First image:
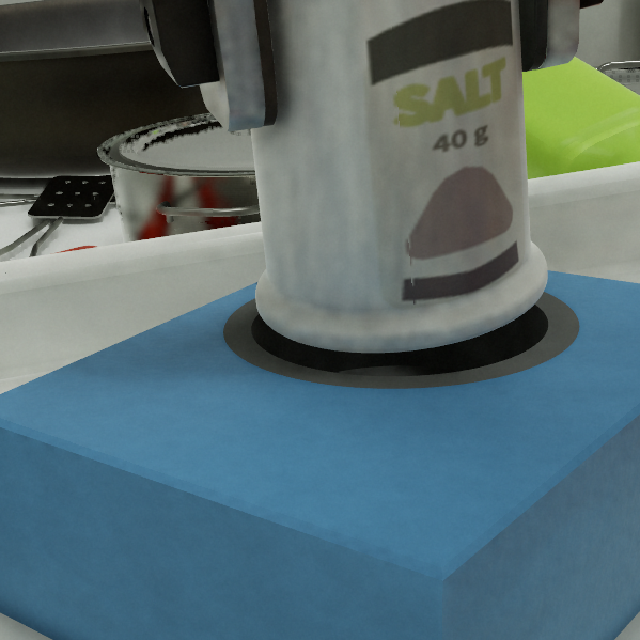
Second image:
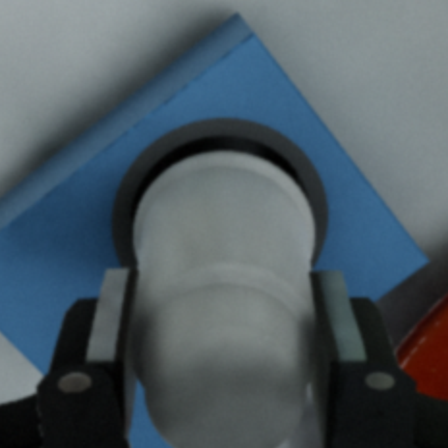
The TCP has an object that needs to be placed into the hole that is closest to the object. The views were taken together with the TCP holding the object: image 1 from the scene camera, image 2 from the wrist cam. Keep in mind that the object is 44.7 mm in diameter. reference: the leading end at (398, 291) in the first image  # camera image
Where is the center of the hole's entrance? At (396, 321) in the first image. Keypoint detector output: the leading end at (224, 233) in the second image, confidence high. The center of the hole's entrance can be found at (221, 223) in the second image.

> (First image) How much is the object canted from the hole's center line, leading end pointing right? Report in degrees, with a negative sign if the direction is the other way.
4

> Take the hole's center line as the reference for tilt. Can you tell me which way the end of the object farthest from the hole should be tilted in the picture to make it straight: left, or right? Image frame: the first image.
Right

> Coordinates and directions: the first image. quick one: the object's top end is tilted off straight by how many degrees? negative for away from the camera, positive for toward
+6°

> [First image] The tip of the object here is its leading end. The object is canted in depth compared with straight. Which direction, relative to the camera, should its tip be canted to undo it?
Toward the camera

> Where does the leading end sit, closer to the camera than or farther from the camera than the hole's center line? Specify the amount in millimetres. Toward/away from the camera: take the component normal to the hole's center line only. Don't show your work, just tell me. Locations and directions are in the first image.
closer, 0.6 mm
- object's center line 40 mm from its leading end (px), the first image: (376, 32)
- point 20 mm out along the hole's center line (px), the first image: (395, 198)
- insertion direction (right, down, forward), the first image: [0.08, 0.91, 0.40]
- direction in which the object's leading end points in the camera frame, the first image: [0.17, 0.87, 0.47]
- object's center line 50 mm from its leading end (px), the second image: (225, 343)
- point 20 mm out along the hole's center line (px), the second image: (230, 254)
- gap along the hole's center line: 5.3 mm
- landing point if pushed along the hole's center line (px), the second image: (221, 225)
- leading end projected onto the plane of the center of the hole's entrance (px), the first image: (398, 322)

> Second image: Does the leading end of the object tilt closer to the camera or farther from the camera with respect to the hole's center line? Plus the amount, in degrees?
closer, 2°
